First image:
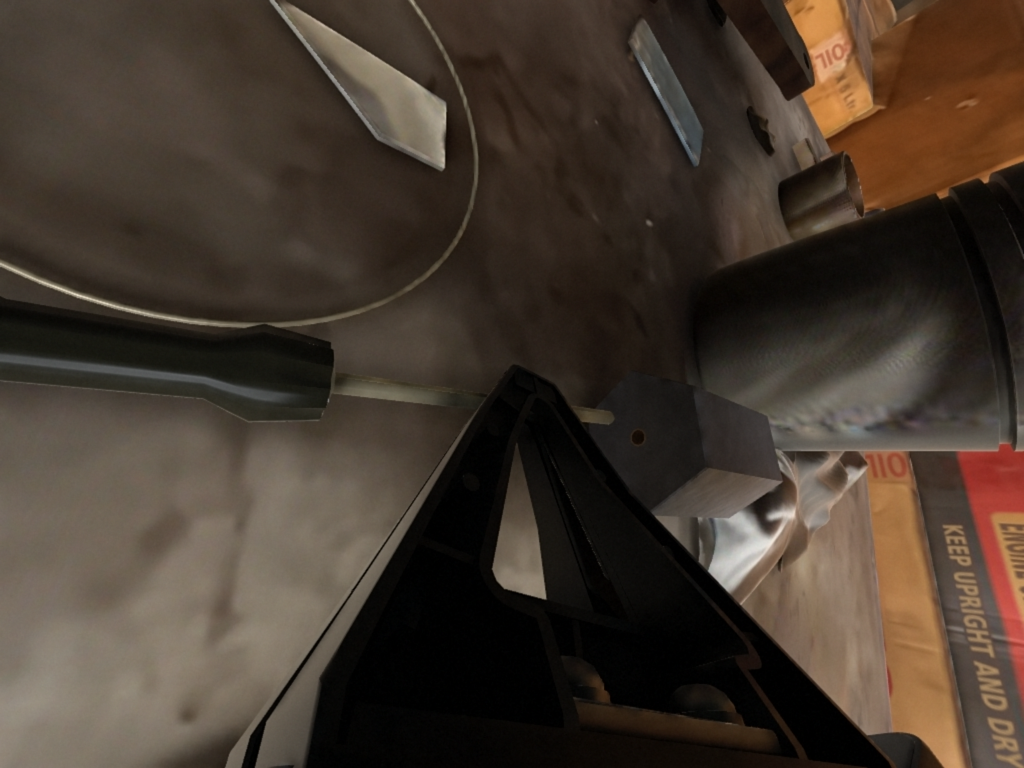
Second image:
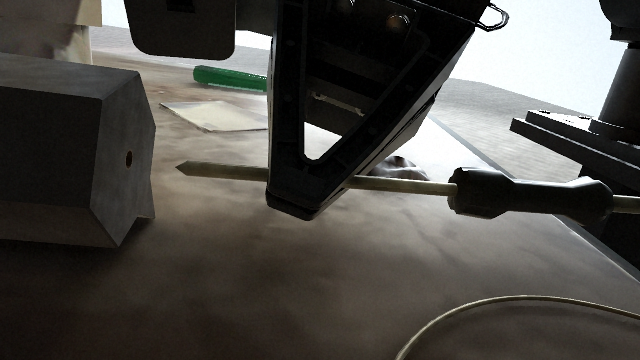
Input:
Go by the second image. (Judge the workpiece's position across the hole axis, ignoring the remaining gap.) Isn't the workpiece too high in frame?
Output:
No
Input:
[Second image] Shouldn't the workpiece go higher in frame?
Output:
Yes
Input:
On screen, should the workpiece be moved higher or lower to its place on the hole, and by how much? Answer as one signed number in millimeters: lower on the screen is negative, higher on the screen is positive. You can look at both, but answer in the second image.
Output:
+0.7 mm
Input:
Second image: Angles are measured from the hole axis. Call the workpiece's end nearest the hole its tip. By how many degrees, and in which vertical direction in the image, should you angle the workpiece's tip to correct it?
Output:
2° up
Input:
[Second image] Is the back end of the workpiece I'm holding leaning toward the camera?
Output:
No.
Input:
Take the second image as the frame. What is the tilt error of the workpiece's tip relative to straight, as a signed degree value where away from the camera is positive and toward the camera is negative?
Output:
-5°
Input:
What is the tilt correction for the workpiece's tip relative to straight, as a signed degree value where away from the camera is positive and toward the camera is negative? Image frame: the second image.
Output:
+5°
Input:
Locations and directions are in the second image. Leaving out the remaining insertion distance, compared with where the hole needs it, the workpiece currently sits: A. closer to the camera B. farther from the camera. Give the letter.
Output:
A
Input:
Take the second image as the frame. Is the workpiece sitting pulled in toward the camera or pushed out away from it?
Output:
Pulled in toward the camera, 3.9 mm.
